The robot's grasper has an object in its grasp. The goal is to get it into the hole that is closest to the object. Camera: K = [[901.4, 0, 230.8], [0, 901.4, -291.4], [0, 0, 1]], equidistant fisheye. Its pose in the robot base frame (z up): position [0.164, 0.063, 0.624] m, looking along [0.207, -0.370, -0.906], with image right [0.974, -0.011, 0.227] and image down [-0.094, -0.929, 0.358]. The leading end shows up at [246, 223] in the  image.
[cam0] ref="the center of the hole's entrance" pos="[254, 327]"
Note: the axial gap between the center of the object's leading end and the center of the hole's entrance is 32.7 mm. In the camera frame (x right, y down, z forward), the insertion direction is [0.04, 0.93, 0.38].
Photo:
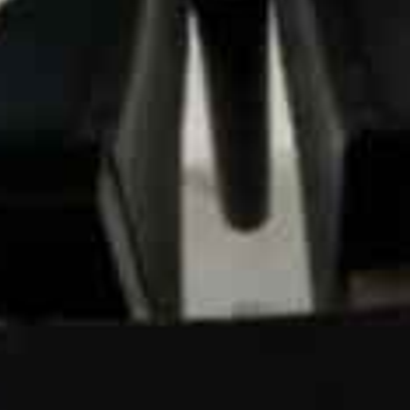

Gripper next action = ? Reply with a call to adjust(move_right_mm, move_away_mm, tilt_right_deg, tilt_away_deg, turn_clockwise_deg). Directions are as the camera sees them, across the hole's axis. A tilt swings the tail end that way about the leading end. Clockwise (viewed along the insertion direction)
adjust(0.5, -2.5, 1, 1, 0)
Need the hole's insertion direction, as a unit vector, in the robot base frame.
[0.03, -1.00, 0.00]
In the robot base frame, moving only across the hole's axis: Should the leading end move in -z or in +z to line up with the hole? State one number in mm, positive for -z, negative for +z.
-2.6
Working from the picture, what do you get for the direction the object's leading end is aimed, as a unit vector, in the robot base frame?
[0.04, -1.00, -0.01]
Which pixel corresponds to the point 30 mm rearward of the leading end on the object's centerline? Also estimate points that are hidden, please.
[238, 106]
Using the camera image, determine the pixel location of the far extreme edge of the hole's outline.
[253, 300]
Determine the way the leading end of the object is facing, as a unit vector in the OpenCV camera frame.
[0.05, 0.92, 0.39]
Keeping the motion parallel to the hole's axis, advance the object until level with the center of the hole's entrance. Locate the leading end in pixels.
[250, 317]
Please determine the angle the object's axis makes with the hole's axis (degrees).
1.1 degrees
